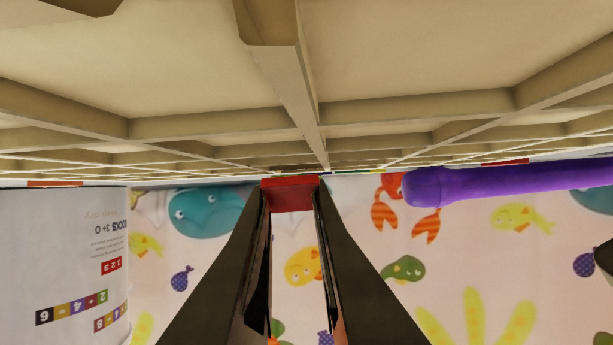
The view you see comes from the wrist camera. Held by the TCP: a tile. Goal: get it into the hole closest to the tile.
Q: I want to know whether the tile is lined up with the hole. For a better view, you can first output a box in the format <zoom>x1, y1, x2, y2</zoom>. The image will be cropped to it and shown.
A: <zoom>220, 130, 340, 250</zoom>
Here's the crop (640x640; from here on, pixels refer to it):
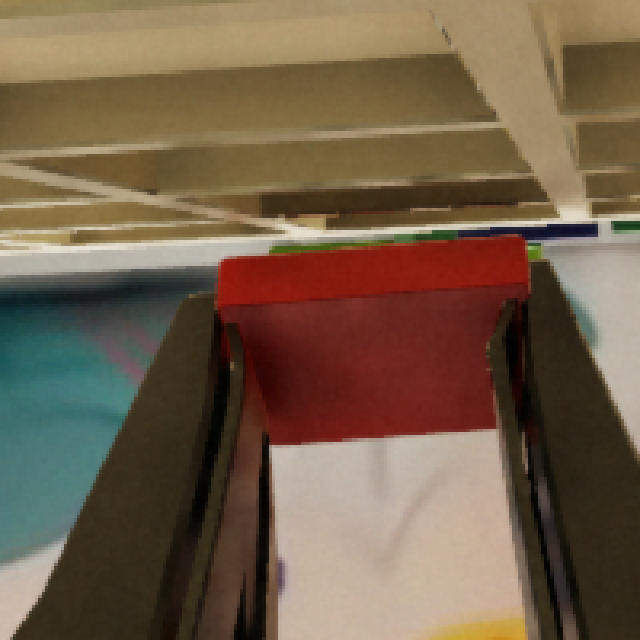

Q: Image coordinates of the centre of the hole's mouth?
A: [380, 199]

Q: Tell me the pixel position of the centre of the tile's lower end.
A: [387, 323]

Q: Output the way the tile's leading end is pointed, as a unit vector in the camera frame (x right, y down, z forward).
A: [-0.05, -0.82, 0.58]

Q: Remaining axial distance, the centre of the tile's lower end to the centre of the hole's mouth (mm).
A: 10.2 mm

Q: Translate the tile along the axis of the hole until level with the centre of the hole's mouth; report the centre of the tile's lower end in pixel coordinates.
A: [381, 208]

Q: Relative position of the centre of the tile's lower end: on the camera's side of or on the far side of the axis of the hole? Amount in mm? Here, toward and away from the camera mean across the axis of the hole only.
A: Can't tell exactly from this view: probably between 1.0 mm to the far side and 17.0 mm to the far side. A closer look or another angle would help.

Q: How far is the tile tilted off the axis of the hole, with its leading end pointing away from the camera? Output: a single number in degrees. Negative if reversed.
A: 32.2

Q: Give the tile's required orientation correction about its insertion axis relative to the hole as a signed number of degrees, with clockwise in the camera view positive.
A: -4.1°

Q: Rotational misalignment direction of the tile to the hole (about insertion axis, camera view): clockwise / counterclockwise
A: clockwise
